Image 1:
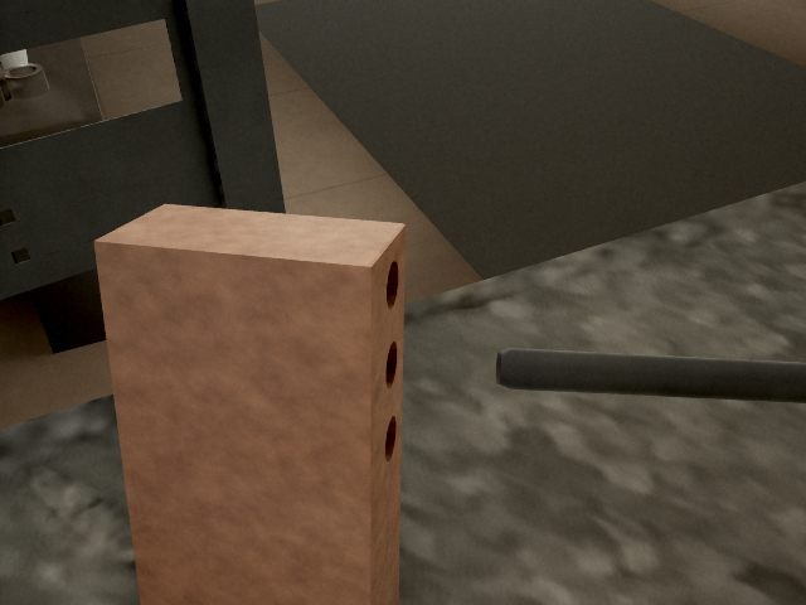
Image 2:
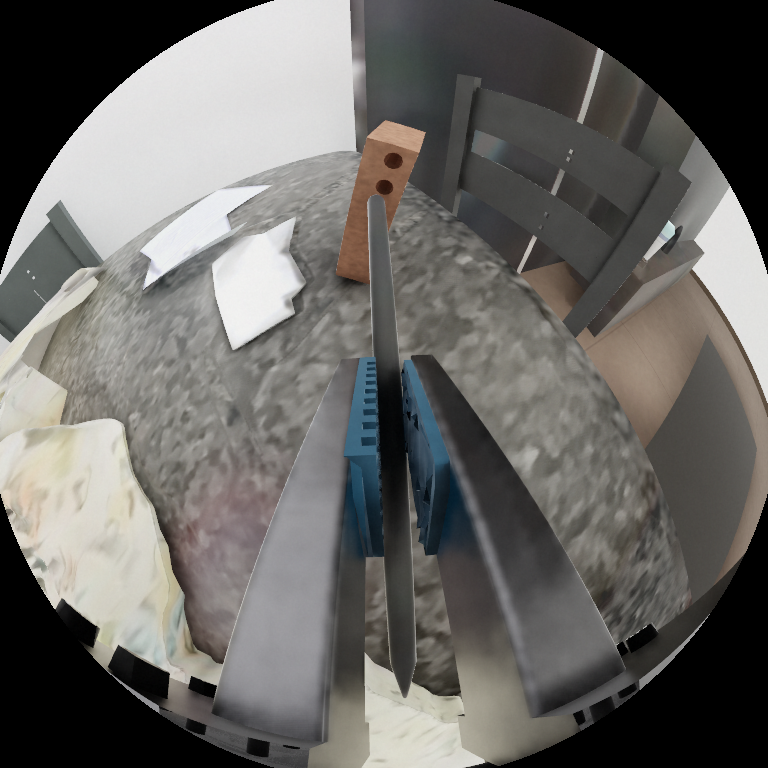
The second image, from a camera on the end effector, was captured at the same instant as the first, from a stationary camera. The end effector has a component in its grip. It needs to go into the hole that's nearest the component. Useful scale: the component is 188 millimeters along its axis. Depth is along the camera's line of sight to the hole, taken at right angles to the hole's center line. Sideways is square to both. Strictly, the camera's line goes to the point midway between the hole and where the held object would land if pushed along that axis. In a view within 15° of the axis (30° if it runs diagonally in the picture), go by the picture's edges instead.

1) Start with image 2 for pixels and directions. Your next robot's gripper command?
Tilt the component's back end 15° left, pivoting on its leading end. Shift the component 0.11 cm right and 0.21 cm to the far side. Then guide it straight in.
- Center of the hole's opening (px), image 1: x=391, y=364
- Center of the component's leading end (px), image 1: x=498, y=368
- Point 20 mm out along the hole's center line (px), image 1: x=498, y=377
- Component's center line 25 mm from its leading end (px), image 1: x=635, y=374
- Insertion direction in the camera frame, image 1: [-0.97, -0.10, 0.20]
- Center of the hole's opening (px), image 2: x=384, y=187
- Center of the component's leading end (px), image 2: x=376, y=199
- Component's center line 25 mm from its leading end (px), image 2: x=378, y=233
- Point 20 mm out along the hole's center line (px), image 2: x=376, y=204
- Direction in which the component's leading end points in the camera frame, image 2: [-0.05, -0.95, 0.31]
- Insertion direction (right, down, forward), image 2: [0.18, -0.89, 0.41]
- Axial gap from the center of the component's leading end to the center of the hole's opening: 2.00 cm
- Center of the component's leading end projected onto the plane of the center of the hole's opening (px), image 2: x=383, y=183
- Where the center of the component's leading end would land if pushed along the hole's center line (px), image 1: x=390, y=355
